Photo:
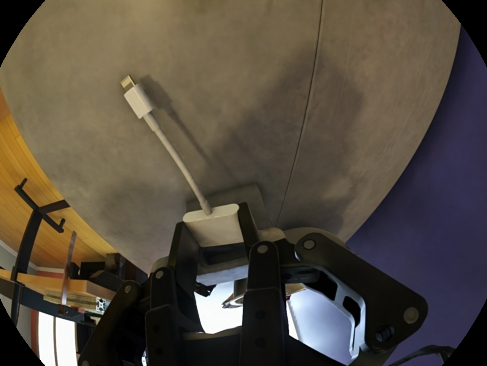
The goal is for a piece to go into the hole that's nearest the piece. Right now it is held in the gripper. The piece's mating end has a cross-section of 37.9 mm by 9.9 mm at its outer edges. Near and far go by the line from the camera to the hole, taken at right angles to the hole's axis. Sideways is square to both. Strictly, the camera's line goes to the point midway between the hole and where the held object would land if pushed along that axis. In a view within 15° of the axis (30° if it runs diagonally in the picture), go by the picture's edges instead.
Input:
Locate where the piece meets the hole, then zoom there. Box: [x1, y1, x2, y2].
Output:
[80, 30, 340, 290]
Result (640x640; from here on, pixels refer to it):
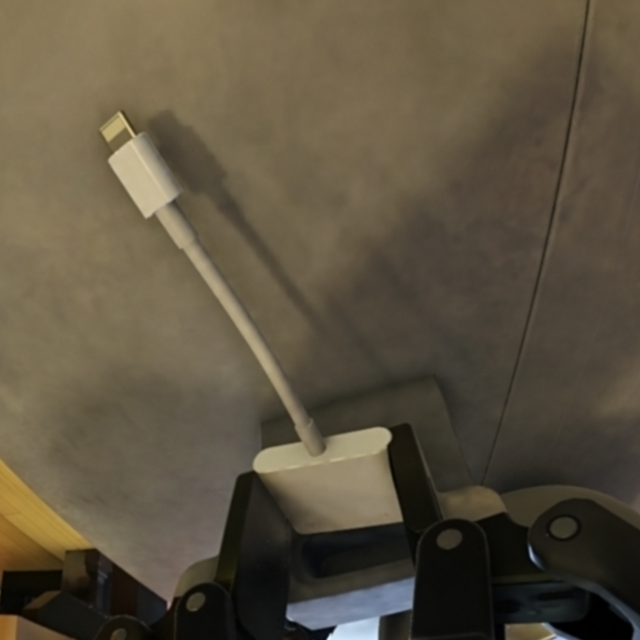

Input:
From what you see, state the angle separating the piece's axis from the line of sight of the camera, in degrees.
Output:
41.9

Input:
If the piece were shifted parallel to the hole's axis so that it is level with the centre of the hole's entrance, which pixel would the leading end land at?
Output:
(359, 524)

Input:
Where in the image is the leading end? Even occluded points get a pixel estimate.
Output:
(355, 517)

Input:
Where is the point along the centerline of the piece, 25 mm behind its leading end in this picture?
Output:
(320, 458)

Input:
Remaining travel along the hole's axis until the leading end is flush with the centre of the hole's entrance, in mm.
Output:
4.9 mm

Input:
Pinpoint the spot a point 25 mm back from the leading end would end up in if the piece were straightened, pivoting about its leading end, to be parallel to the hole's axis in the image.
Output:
(329, 475)

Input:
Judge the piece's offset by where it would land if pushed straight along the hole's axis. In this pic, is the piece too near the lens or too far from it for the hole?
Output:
Too far

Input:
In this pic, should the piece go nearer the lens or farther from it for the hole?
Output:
Nearer

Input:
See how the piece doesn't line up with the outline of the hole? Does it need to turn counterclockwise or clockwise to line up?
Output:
counterclockwise

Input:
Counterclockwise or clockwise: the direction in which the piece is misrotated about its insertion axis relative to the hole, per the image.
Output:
clockwise

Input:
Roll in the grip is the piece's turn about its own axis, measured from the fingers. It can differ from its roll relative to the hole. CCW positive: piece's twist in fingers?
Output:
-11.2°

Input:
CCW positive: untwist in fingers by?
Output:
+11.2°

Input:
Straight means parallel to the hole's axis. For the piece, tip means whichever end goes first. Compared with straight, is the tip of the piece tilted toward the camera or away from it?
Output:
The tip is tilted 14.3° toward the camera.

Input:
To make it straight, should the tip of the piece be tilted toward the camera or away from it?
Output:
The tip should be tilted 14.3° away from the camera.

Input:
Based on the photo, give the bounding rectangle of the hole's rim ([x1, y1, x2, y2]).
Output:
[301, 508, 442, 578]

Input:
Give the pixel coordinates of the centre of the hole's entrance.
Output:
(370, 544)

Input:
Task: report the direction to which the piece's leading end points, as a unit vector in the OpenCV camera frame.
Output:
[0.28, 0.78, 0.57]
